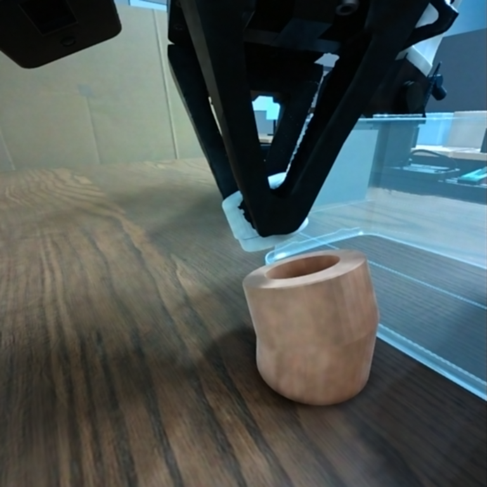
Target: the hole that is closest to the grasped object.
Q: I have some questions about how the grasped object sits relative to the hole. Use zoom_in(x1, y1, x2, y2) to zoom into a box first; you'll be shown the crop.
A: zoom_in(210, 160, 390, 340)
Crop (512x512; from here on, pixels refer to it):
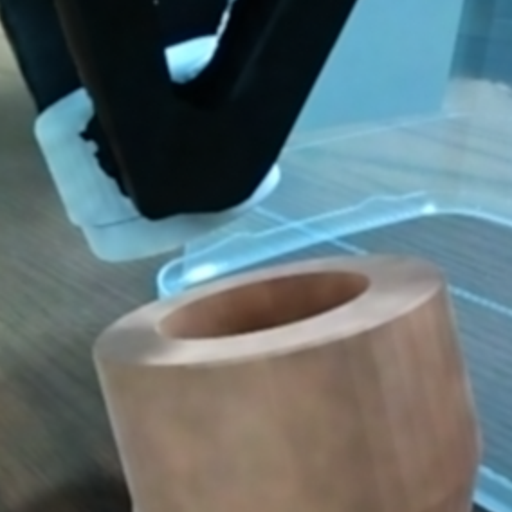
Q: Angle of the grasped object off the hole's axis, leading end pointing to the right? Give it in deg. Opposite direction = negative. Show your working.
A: Leading end at [185, 212]
10 mm back along its center line: [158, 150]
If it were straight, that would be at [168, 145]
The difference has a component of 10.7 px to the left
At about 7.04 px/mm, that's 10.7 / 7.04 = 1.5 mm
Its back end leans asin(1.5 / 10) = 9° that way, so its leading end points to the right
Answer: 9
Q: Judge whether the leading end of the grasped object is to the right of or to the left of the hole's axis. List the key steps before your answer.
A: Leading end at [185, 212], hole at [260, 303]
Gap along the axis ≈ 15.5 mm
Pushed straight in, it lands at [211, 314]
Its miss has a component of 50.7 px to the left
Scale that way ≈ 6.9 px/mm
Offset = 50.7 / 6.9 = 7.3 mm
Answer: left
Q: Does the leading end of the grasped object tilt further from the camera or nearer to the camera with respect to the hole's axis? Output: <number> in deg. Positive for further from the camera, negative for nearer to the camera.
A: 10
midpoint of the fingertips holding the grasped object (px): [146, 200]
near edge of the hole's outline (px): [270, 329]
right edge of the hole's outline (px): [369, 277]
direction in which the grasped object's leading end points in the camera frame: [0.41, 0.87, 0.26]
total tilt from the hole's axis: 13°
